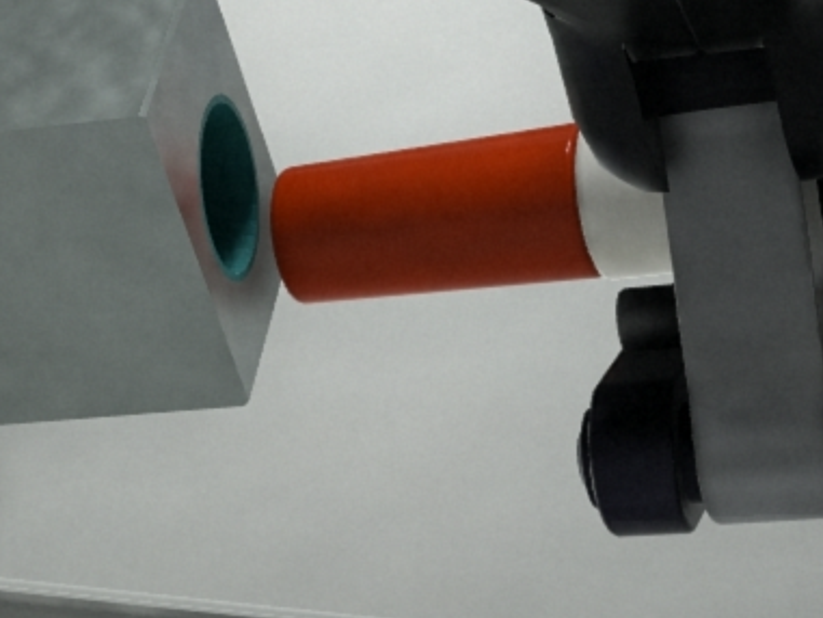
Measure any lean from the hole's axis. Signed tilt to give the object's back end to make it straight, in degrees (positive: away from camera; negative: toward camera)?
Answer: +2°

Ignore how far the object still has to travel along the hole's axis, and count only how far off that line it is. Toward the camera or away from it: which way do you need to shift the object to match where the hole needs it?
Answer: Toward

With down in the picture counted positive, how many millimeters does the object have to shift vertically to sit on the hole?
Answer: -6.0 mm
